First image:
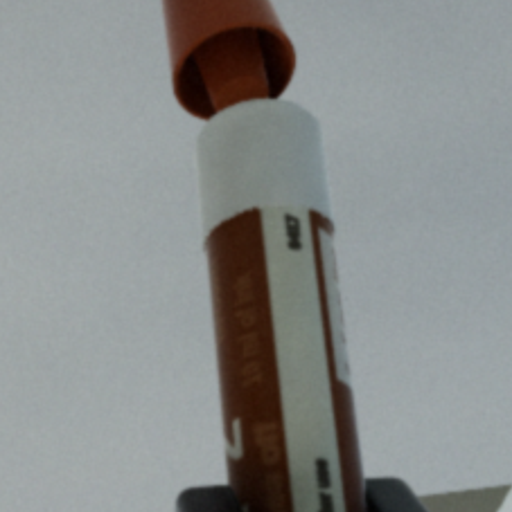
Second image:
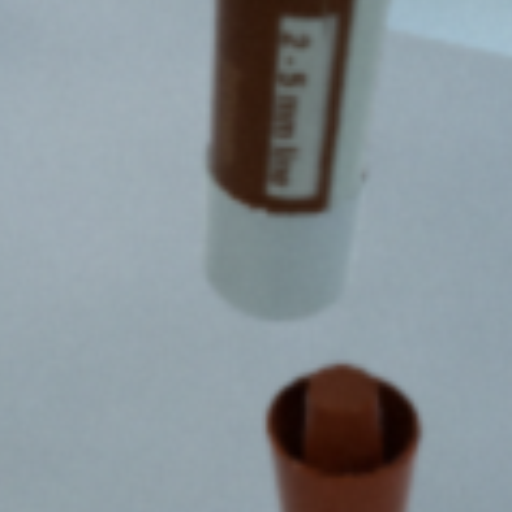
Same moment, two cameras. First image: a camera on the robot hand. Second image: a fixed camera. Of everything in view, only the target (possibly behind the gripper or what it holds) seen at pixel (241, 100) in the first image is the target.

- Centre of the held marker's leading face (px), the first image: (257, 137)
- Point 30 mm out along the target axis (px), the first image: (286, 250)
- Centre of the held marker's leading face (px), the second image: (276, 267)
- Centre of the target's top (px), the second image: (342, 386)
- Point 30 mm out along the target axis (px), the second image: (341, 174)
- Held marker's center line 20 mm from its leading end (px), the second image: (287, 136)
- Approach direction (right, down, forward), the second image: [0.08, 0.89, 0.45]
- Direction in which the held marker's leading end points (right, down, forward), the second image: [0.01, 0.79, 0.61]
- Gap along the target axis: 15.8 mm
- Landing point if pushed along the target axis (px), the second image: (280, 372)
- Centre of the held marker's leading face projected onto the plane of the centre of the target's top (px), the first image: (234, 59)

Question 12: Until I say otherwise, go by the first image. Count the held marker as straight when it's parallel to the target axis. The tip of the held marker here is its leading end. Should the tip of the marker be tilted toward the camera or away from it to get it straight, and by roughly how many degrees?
Away from the camera, 7.7°

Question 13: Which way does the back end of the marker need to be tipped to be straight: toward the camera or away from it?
The back end needs to be tipped toward the camera.

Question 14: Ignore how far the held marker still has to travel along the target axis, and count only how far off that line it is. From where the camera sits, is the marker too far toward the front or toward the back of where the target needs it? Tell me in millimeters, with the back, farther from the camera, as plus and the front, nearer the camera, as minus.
-7.9 mm

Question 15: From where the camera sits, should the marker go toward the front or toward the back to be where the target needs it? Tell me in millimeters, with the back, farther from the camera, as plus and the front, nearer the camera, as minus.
+7.9 mm
